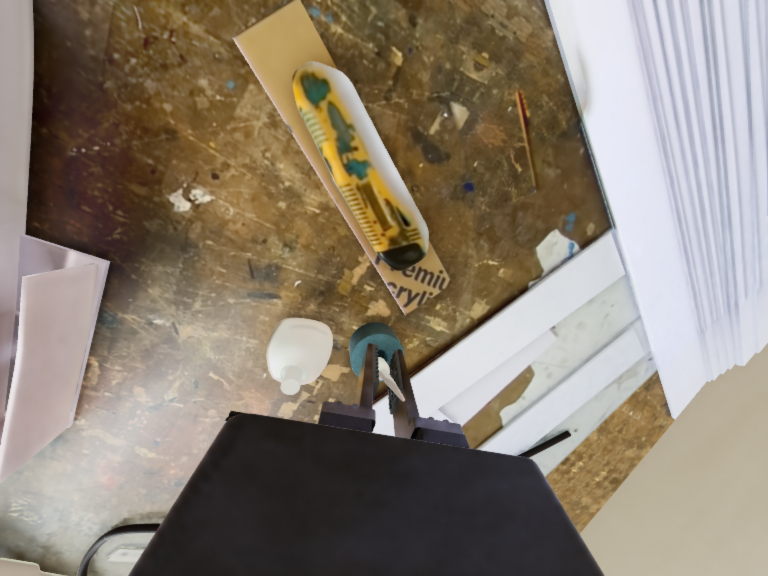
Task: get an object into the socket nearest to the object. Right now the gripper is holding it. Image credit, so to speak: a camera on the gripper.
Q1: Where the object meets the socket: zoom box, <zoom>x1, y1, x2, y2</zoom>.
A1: <zoom>340, 320, 460, 440</zoom>
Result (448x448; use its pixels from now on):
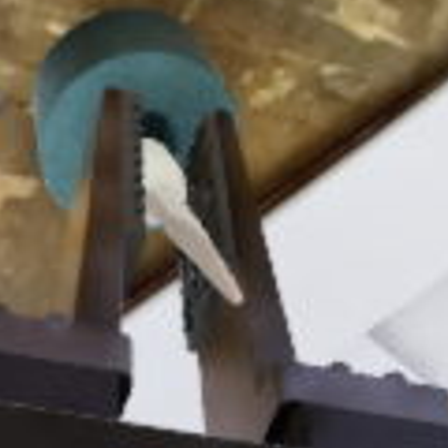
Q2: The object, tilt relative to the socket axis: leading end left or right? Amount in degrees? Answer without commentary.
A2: left, 5°
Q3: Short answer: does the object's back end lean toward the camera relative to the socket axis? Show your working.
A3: Leading end at (140, 173)
50 mm back along its center line: (190, 239)
If it were straight, that would be at (192, 347)
The difference has a component of 88.9 px toward the camera
At about 5.35 px/mm, that's 88.9 / 5.35 = 16.6 mm
Its back end leans asin(16.6 / 50) = 19° that way, so its leading end points away from the camera
Answer: yes
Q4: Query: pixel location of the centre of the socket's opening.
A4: (142, 145)
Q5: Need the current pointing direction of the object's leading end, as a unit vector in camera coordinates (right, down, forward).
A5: [-0.18, 0.09, 0.98]
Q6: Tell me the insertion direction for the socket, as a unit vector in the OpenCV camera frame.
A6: [-0.18, -0.26, 0.95]
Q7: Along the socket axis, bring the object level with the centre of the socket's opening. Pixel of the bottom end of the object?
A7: (132, 146)
